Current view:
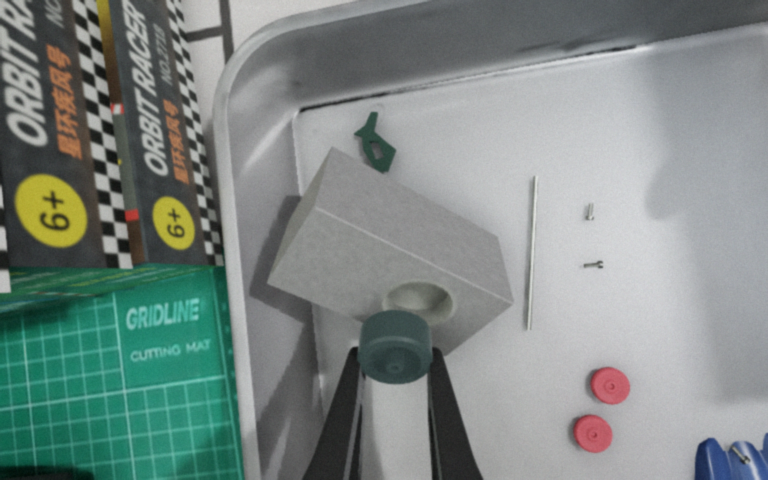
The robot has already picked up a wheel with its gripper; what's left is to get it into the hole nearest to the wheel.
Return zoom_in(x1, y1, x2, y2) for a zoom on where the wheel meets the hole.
zoom_in(320, 170, 540, 390)
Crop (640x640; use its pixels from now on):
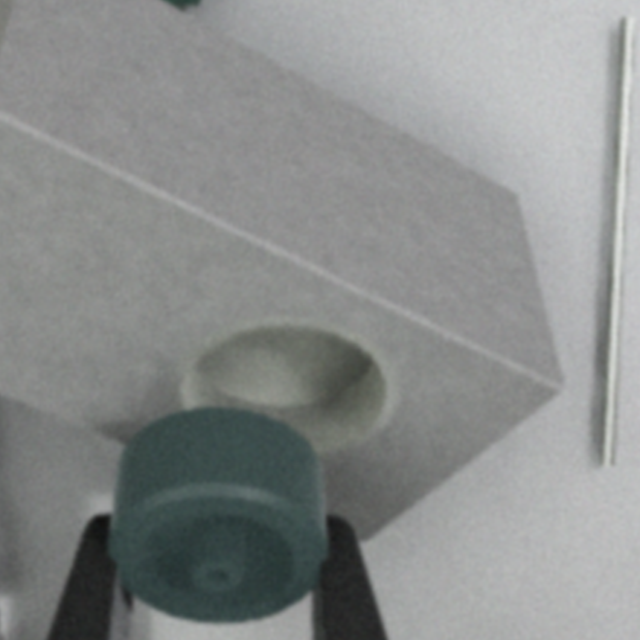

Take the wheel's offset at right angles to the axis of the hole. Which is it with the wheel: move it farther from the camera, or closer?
Move it closer to the camera, 1.4 mm.

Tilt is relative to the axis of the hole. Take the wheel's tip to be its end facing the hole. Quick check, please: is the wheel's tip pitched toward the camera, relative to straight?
No

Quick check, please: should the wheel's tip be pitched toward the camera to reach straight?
Yes

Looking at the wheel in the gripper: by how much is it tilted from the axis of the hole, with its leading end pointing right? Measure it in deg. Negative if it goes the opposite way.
-1
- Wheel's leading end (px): (219, 473)
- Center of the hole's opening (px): (283, 394)
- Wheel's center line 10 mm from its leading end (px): (217, 554)
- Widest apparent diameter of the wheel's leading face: 206 px
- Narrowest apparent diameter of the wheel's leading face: 138 px
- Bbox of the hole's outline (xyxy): [182, 324, 385, 457]
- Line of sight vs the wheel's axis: 49°
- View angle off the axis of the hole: 50°
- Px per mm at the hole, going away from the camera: 6.0
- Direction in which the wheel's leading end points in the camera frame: [0.04, -0.59, 0.80]
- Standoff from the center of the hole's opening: 9.4 mm
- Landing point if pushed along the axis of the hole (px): (221, 402)
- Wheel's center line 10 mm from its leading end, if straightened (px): (216, 559)
